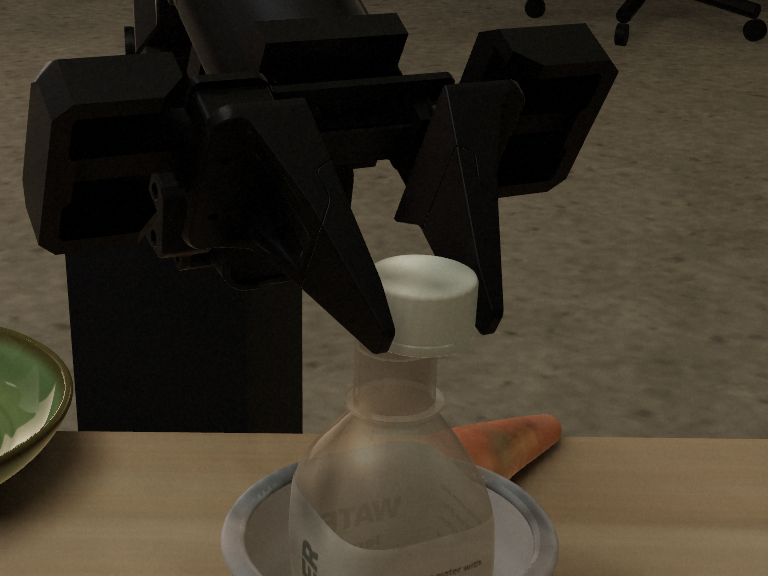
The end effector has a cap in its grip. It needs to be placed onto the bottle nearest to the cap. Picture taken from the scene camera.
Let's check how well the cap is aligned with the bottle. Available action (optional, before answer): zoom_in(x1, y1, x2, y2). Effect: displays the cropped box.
zoom_in(290, 210, 490, 410)
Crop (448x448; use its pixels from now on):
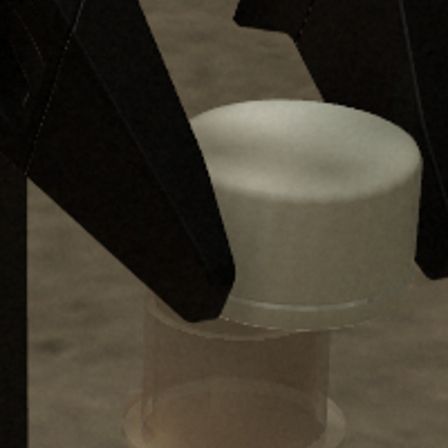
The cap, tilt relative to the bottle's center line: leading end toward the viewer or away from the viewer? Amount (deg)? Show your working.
Leading end at (289, 276)
10 mm back along its center line: (293, 207)
If it were straight, that would be at (291, 206)
The difference has a component of 0.2 px toward the viewer
At about 3.09 px/mm, that's 0.2 / 3.09 = 0.1 mm
Its rear end leans asin(0.1 / 10) = 1° that way, so its leading end points away from the viewer
=> Away, 1 deg
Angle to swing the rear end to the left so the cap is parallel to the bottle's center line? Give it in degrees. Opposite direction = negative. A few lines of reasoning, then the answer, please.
Leading end at (289, 276)
10 mm back along its center line: (293, 207)
If it were straight, that would be at (291, 206)
The difference has a component of 2.2 px to the right
At about 7.72 px/mm, that's 2.2 / 7.72 = 0.3 mm
Its rear end leans asin(0.3 / 10) = 2° that way, so its leading end points to the left
=> 2
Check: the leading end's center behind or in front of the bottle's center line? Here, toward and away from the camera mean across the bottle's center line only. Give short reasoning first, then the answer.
Leading end at (289, 276), bottle at (238, 298)
Gap along the axis ≈ 4.0 mm
Pushed straight on, it lands at (288, 304)
Its miss has a component of 4.7 px toward the viewer
Scale that way ≈ 3.25 px/mm
Offset = 4.7 / 3.25 = 1.4 mm
=> In front
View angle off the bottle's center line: 65 deg
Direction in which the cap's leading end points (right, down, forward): [-0.05, 0.92, 0.40]
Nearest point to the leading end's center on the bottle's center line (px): (238, 270)
